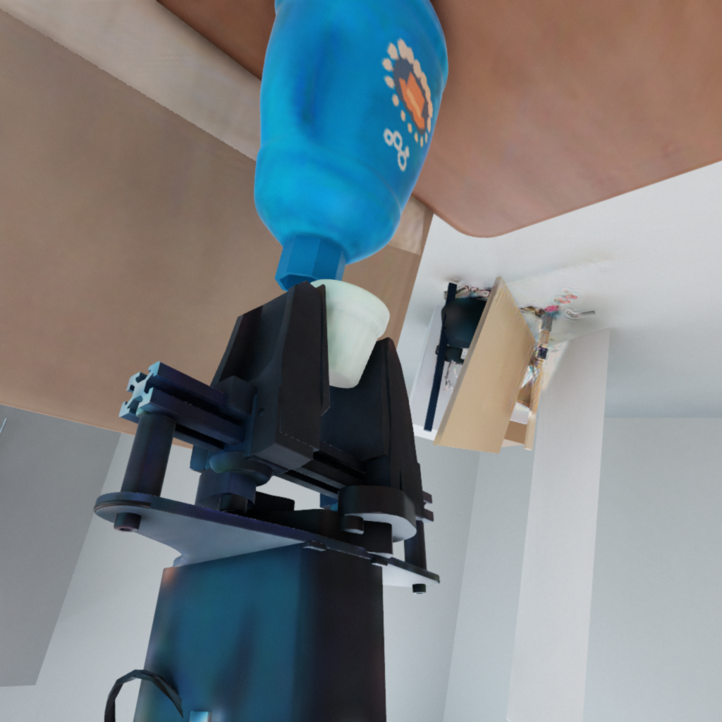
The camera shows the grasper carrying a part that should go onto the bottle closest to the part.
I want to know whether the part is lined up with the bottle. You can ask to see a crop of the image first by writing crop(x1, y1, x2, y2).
crop(230, 190, 480, 440)
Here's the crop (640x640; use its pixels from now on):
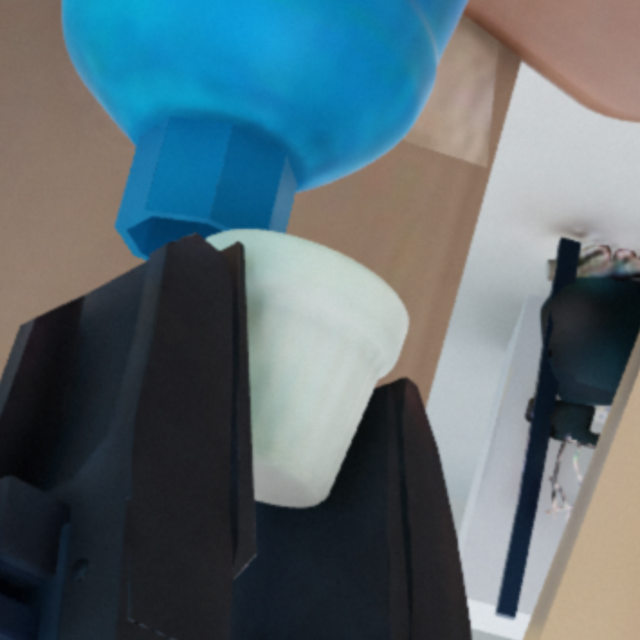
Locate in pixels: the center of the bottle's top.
(196, 250)
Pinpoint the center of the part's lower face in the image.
(304, 286)
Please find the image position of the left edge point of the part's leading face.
(197, 246)
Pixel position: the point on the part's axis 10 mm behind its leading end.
(276, 363)
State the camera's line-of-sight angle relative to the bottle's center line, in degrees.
68
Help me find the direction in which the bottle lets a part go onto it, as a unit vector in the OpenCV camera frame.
[0.20, -0.94, 0.27]
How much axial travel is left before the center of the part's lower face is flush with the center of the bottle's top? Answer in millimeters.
5.7 mm
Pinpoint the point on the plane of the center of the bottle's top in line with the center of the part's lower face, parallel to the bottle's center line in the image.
(314, 241)
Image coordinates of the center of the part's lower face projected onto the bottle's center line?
(185, 292)
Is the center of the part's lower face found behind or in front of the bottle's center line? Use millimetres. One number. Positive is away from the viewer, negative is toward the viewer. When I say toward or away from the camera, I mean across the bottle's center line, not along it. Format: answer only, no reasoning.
-11.5
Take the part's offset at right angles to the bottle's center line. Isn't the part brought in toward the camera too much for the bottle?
Yes
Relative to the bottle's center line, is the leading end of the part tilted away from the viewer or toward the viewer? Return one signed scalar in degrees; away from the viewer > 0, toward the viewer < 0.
1
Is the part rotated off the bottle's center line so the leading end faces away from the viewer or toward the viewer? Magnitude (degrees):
1° away
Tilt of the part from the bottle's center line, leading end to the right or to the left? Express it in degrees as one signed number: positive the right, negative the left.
6
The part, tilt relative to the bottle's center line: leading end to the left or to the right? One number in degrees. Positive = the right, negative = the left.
6
